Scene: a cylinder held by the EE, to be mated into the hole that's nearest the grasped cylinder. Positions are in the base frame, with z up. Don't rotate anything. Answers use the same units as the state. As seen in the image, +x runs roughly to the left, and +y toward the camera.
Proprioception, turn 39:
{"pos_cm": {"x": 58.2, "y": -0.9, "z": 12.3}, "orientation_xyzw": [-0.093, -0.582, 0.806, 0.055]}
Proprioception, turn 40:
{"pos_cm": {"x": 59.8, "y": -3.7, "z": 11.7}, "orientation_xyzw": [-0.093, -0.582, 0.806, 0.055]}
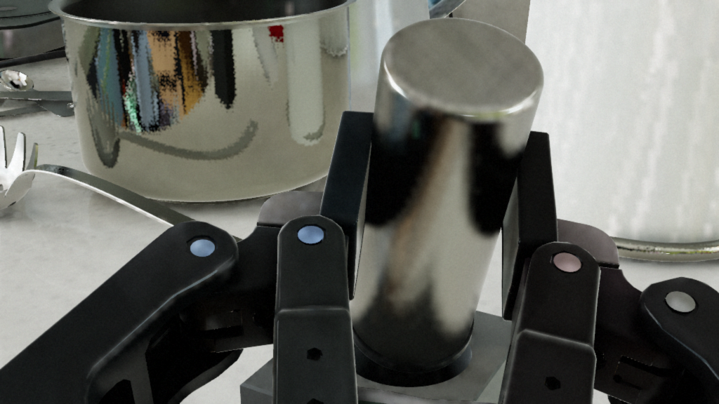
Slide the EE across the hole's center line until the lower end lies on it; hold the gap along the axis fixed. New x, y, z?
{"x": 59.9, "y": -3.5, "z": 11.7}

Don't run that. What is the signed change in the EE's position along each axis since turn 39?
{"x": 1.6, "y": -2.8, "z": -0.6}

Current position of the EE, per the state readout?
{"x": 59.8, "y": -3.7, "z": 11.7}
